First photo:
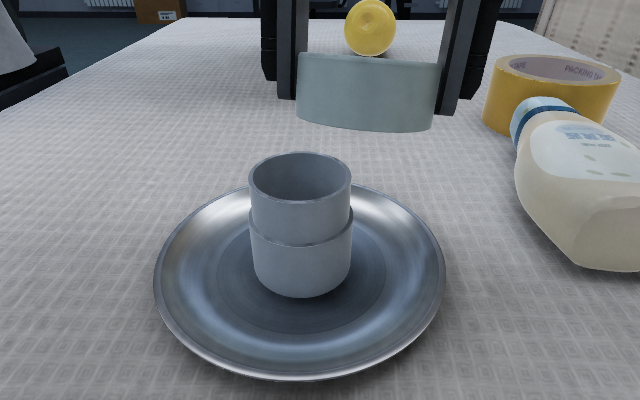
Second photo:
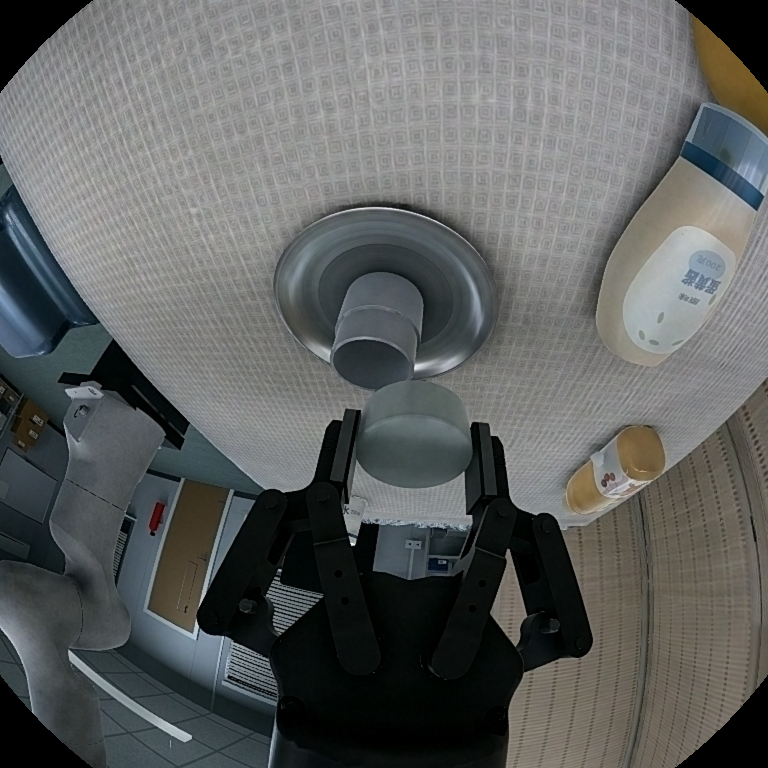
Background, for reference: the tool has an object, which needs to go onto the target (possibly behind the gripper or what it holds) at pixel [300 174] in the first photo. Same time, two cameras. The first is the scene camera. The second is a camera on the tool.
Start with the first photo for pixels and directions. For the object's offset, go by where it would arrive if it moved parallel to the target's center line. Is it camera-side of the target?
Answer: Yes.

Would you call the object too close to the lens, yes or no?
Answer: Yes

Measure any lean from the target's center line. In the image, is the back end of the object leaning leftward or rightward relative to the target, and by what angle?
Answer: Rightward, 3.9°

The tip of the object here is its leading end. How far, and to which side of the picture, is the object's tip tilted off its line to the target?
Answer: 3.9° to the left

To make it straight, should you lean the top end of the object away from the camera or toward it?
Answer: toward

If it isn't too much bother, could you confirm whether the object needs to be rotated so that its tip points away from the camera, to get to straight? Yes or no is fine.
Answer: Yes

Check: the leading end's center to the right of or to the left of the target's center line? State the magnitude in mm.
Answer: right, 25 mm

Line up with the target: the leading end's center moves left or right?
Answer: left

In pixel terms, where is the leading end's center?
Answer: (362, 119)

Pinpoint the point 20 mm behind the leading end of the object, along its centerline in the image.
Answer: (368, 64)

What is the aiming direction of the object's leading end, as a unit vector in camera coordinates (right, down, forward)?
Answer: [-0.08, 0.93, 0.35]

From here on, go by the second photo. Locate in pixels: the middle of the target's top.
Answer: (371, 366)

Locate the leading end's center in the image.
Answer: (414, 421)

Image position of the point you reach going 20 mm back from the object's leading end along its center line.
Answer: (413, 454)

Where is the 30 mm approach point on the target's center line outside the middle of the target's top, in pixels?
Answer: (361, 415)

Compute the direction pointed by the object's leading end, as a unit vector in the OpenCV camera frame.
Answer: [0.09, -0.64, 0.76]

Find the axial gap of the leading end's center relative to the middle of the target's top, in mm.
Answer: 28 mm

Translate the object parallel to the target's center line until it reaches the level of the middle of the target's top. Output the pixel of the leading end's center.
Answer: (419, 375)

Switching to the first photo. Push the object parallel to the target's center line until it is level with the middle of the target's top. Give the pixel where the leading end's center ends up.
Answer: (357, 182)

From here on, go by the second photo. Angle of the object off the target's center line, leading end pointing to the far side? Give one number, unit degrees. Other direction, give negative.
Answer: 14.0

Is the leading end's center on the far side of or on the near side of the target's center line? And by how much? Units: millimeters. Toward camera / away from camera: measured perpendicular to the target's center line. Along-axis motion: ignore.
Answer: far side, 2 mm

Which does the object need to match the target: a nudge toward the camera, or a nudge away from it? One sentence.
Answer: It needs a nudge toward the camera.
